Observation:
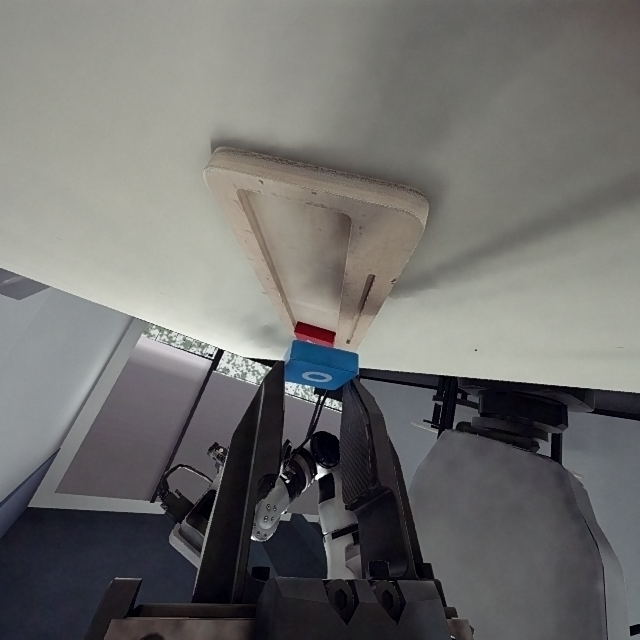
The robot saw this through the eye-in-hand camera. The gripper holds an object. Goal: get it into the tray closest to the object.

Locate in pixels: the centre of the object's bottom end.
(317, 358)
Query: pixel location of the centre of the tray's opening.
(307, 298)
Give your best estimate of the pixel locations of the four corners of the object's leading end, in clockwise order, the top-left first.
(293, 338), (361, 353), (335, 374), (279, 363)
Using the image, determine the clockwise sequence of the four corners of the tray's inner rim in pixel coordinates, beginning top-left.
(232, 186), (353, 215), (335, 338), (292, 325)
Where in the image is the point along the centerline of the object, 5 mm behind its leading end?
(316, 368)
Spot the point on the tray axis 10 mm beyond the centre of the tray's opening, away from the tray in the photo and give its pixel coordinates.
(301, 315)
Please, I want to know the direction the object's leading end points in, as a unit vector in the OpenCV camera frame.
[0.09, -0.85, 0.52]
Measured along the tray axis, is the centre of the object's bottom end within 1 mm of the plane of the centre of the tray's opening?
No
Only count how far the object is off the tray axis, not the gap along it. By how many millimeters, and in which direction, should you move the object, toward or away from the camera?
3.3 mm toward the camera
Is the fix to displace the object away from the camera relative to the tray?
No
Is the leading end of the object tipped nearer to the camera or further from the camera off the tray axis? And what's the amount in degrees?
15° further
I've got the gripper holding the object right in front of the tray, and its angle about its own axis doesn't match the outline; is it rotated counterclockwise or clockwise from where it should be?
It's rotated 18° clockwise from where it should be.
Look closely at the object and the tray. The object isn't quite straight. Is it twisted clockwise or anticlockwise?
clockwise
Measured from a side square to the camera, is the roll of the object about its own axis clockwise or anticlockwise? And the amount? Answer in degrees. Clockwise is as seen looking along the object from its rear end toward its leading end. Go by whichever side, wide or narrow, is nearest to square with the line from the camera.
16° clockwise
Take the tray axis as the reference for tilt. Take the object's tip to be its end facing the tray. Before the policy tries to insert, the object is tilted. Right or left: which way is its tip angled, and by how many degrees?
Left, 10 degrees
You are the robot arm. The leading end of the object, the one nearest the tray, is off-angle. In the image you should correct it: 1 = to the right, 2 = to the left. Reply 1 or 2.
1
